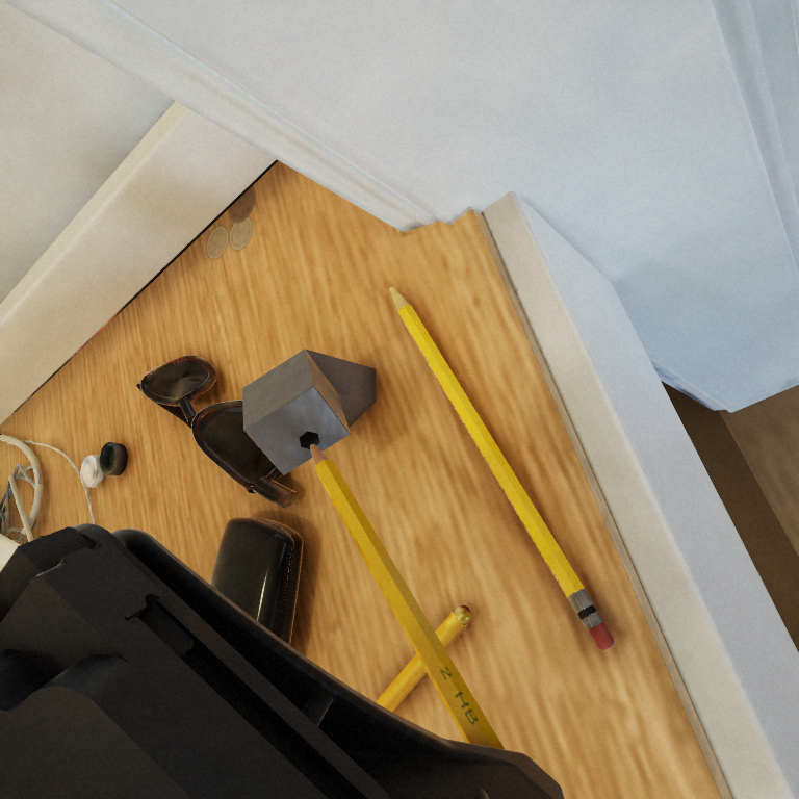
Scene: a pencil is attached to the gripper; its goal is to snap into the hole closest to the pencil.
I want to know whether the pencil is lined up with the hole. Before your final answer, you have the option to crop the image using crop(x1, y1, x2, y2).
crop(250, 400, 360, 510)
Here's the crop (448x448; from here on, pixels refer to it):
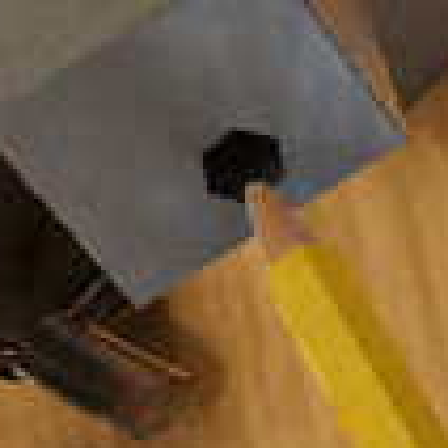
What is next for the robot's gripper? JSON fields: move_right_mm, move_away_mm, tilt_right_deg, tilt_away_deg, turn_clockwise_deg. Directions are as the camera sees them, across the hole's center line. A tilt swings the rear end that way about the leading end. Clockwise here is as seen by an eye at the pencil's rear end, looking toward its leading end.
{"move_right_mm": -0.3, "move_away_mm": 0.0, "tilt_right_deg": -12, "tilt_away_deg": -10, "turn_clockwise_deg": 0}
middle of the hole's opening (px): x=243, y=166
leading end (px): x=248, y=178
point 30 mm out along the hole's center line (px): x=280, y=347
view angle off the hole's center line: 31°
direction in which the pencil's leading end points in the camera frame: [-0.44, -0.54, 0.71]
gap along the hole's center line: 2.2 mm
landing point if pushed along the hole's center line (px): x=246, y=166
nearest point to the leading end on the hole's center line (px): x=245, y=178
